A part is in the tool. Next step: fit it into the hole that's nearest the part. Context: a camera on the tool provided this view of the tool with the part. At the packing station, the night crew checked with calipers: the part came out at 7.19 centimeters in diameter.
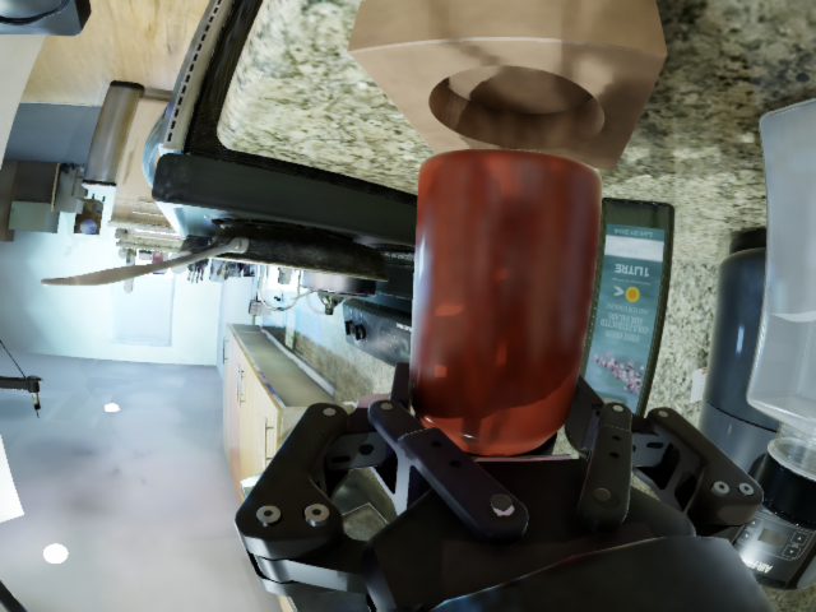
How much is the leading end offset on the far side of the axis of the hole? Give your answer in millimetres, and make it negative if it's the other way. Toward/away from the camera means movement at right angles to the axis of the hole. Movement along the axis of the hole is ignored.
-1

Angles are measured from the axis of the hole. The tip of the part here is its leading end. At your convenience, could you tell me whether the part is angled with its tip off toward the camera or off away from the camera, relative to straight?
Toward

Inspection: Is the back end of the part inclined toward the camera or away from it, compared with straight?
The back end is inclined 11° away from the camera.

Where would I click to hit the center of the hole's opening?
[516, 115]

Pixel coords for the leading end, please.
[511, 165]

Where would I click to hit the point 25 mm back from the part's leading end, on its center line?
[508, 227]

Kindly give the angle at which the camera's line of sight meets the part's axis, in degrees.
81

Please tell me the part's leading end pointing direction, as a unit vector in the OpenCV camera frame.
[0.04, -0.97, -0.23]

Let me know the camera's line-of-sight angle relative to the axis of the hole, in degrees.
62

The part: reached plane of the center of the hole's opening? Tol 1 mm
No

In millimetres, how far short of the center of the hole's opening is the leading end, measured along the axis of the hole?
23 mm

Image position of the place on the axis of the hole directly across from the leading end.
[512, 166]

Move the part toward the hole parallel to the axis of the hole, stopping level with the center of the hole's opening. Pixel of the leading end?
[515, 113]

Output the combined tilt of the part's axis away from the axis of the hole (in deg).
11
